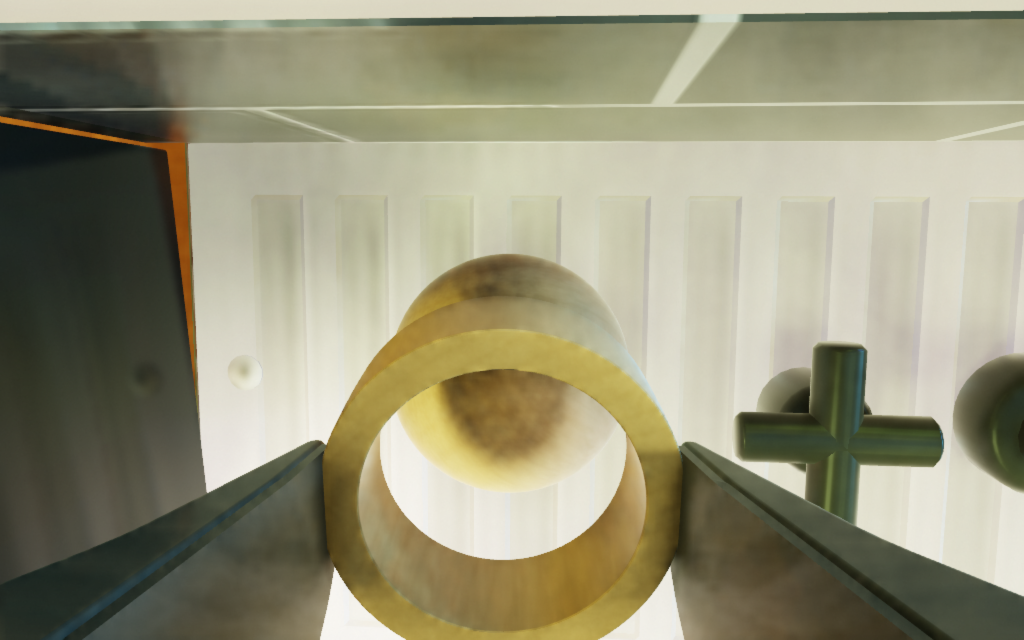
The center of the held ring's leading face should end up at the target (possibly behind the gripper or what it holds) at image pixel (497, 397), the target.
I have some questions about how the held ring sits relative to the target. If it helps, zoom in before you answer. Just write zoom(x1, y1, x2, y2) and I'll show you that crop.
zoom(300, 130, 810, 640)
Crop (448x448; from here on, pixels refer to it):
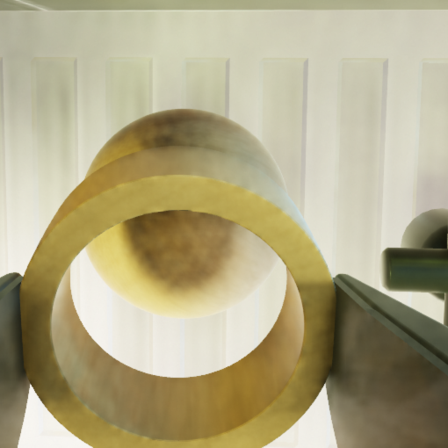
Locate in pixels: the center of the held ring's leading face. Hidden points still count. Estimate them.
(178, 280)
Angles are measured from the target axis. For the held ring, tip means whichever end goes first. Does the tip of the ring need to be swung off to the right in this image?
Yes.
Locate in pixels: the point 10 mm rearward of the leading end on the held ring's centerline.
(178, 311)
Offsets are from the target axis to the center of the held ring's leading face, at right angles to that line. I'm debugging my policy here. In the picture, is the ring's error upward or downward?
Downward
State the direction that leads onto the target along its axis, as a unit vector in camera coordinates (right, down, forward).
[0.09, -0.12, 0.99]
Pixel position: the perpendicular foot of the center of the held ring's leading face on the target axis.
(163, 256)
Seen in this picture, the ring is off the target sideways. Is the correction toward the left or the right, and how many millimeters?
Toward the left, 2 mm
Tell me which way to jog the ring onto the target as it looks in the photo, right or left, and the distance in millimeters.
Left, 2 millimeters
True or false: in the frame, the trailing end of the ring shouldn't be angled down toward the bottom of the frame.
True
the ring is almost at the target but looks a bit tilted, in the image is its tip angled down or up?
its tip is angled up.
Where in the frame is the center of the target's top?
(173, 235)
